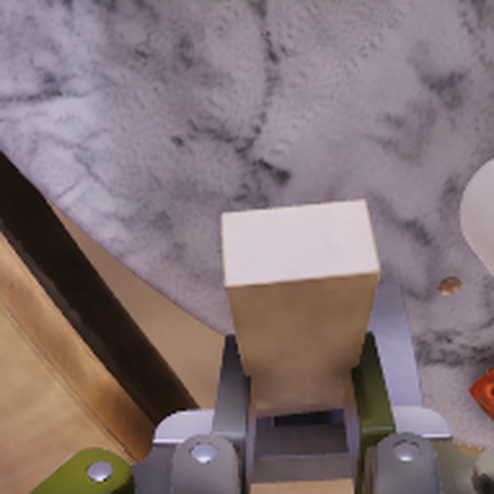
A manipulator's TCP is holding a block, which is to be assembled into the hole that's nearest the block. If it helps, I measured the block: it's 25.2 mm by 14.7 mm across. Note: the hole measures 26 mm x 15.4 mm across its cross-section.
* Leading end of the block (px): x=298, y=388

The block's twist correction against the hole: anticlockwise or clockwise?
The twist correction is clockwise.

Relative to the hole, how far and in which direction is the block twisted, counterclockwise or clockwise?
It's twisted 4° counterclockwise.

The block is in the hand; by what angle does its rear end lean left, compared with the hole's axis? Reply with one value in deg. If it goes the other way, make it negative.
-1

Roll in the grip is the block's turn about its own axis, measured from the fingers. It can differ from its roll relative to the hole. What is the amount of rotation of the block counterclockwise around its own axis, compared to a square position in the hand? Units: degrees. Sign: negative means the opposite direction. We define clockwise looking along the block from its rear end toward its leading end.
+5
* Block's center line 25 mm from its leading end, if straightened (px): x=296, y=335

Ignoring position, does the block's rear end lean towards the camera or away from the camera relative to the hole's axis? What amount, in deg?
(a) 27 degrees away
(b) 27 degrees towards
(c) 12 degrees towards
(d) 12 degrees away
c

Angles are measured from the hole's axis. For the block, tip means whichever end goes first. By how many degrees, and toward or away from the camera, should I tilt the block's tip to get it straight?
12 degrees, toward the camera.
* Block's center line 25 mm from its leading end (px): x=298, y=355
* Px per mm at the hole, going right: 3.6

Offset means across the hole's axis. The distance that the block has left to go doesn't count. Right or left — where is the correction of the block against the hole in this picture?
Right
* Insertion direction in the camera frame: [0.05, 0.73, 0.69]
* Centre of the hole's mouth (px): x=318, y=399
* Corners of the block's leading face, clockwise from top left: x=250, y=368, x=340, y=358, x=347, y=408, x=254, y=418
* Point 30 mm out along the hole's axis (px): x=319, y=337
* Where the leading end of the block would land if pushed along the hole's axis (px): x=298, y=394
